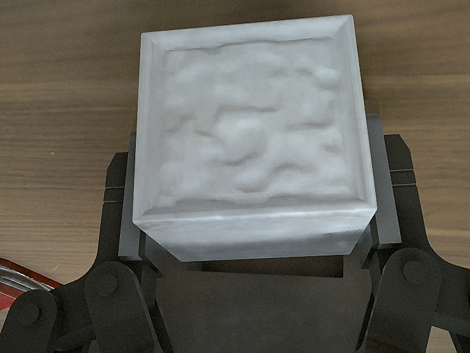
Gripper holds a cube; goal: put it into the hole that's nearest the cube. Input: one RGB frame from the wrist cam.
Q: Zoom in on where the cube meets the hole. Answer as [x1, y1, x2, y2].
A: [140, 63, 430, 353]
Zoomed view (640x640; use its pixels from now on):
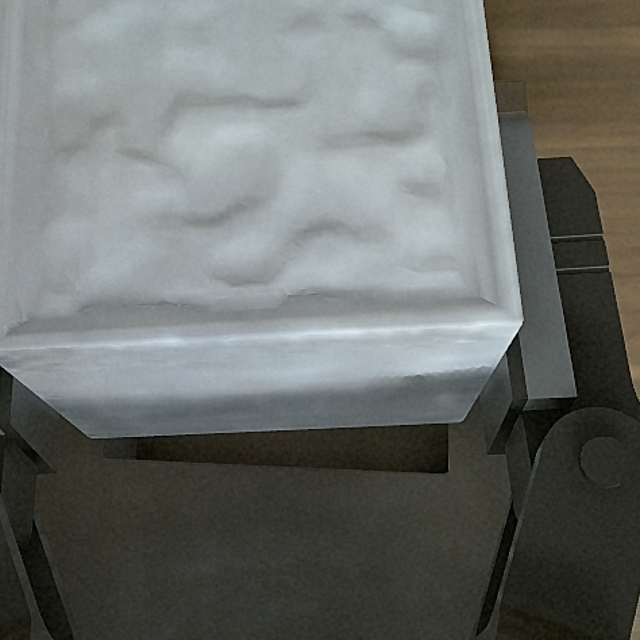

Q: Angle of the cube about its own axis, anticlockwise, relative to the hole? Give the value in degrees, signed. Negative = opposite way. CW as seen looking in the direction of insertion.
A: 6

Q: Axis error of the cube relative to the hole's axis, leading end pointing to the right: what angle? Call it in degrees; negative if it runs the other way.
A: -2

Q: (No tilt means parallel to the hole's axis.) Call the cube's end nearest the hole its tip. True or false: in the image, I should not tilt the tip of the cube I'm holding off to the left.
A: True

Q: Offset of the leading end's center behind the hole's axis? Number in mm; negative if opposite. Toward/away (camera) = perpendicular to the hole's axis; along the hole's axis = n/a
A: 0.4

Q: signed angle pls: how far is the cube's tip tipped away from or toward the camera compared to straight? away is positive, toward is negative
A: +7°

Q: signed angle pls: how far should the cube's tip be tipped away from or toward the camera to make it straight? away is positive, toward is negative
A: -7°
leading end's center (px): [265, 264]
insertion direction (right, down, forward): [0.18, 0.41, 0.89]
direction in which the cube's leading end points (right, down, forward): [0.11, 0.32, 0.94]
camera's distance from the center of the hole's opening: 18.0 cm
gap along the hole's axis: 18.3 mm
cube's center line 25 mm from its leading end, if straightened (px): [239, 187]
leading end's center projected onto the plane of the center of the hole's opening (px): [281, 308]
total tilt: 7 degrees
